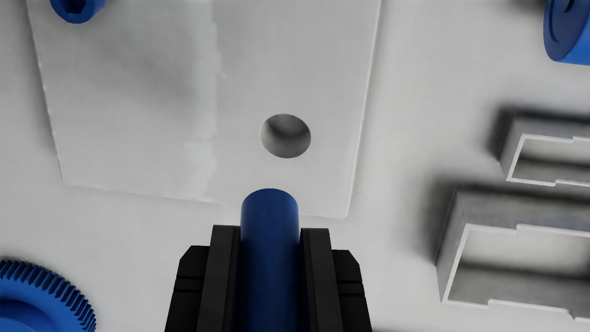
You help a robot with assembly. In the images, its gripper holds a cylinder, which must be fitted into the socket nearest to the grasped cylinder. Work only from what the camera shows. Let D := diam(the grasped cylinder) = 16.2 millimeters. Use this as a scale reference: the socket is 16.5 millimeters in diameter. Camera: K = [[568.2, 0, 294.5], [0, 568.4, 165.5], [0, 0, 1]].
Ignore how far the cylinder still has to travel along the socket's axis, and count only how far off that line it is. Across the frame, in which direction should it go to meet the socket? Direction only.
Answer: left

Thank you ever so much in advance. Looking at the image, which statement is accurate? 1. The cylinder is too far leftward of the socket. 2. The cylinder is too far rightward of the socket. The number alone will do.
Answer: 2

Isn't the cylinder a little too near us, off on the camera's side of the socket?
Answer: No

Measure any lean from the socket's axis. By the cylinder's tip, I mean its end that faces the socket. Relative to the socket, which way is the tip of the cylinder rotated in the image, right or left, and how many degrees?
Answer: Left, 9 degrees

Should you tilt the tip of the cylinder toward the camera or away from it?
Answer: away
